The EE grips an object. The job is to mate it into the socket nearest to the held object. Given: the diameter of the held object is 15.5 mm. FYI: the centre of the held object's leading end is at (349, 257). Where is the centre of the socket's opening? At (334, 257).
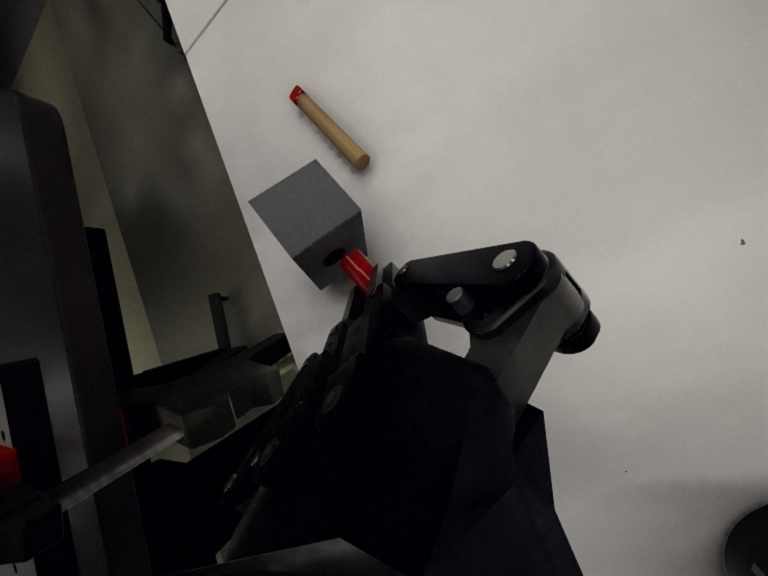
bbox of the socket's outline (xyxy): [323, 248, 344, 266]
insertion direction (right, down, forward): [-0.63, -0.75, 0.21]
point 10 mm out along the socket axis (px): (343, 269)
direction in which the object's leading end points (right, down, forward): [-0.64, -0.75, 0.16]
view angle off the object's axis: 71°
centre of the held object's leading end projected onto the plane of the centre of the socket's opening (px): (344, 251)
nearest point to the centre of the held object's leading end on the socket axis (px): (339, 264)
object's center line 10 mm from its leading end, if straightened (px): (359, 269)
